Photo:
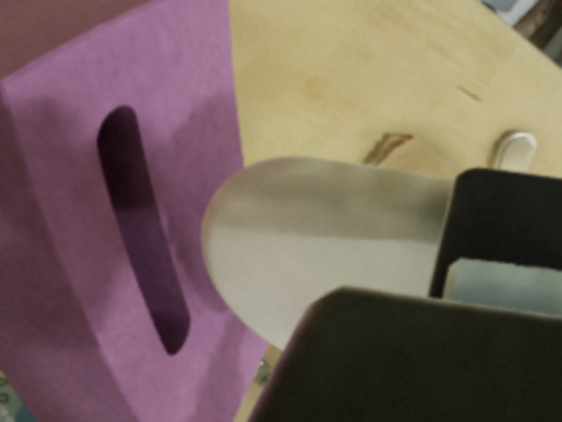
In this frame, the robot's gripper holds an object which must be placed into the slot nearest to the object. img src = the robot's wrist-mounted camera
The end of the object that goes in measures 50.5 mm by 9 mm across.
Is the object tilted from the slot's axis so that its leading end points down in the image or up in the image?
up
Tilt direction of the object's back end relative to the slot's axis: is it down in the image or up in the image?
down
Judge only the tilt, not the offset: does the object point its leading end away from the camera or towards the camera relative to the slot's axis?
away
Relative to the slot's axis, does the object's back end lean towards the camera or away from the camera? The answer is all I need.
towards
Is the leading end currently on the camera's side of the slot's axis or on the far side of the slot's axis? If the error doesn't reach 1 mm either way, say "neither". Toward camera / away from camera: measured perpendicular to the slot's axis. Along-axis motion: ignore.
far side
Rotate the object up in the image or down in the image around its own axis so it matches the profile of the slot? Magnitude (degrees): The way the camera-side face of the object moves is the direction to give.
6° up
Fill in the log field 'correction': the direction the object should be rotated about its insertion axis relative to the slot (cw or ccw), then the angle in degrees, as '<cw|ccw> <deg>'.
cw 6
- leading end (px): [209, 255]
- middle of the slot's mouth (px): [147, 245]
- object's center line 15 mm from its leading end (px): [276, 270]
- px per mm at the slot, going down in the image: 5.6
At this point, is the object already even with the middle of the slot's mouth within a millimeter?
no
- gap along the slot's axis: 8.3 mm
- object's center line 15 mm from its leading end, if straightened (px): [277, 266]
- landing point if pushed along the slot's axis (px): [174, 249]
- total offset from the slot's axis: 9.8 mm
